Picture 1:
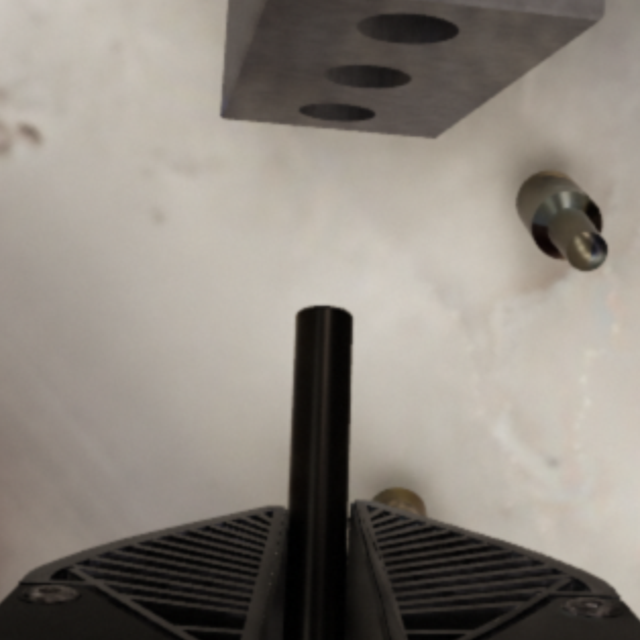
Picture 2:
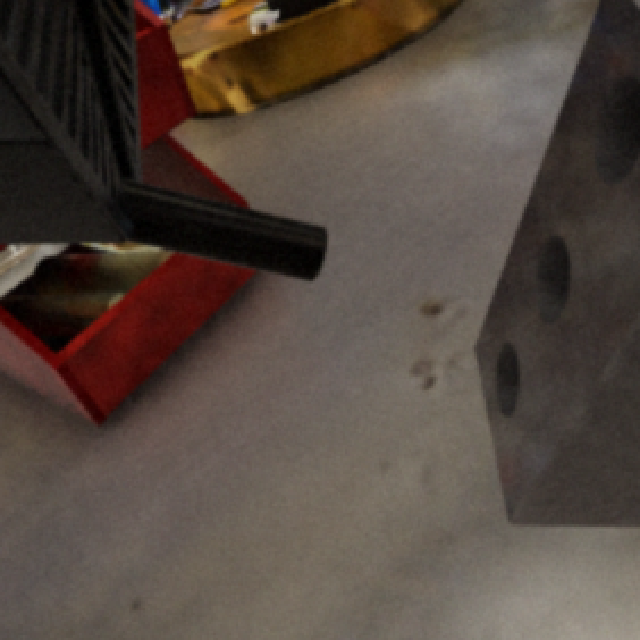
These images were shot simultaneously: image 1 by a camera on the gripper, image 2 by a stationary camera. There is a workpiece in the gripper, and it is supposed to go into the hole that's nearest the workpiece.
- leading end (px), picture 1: x=324, y=312
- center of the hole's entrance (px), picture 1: x=367, y=77
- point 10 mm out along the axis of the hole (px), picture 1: x=363, y=145
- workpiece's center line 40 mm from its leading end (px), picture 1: x=314, y=607
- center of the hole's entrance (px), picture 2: x=552, y=279
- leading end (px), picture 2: x=320, y=255
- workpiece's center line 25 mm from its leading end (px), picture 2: x=148, y=215
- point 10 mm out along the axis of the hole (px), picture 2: x=485, y=276
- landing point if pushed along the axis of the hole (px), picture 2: x=543, y=265
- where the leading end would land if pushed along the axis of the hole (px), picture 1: x=338, y=76

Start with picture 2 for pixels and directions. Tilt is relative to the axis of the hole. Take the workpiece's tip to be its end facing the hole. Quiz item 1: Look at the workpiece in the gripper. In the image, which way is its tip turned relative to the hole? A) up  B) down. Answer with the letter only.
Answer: B

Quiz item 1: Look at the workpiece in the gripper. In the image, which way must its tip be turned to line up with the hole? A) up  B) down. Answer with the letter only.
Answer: A

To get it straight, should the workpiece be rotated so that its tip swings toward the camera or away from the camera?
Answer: Toward the camera

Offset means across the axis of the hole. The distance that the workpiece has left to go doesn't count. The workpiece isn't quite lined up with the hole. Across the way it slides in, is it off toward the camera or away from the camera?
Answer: away

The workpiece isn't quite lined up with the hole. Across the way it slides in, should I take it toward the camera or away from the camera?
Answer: toward

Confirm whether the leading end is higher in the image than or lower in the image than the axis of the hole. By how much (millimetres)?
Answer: higher, 2 mm

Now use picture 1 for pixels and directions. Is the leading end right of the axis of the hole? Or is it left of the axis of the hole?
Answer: left
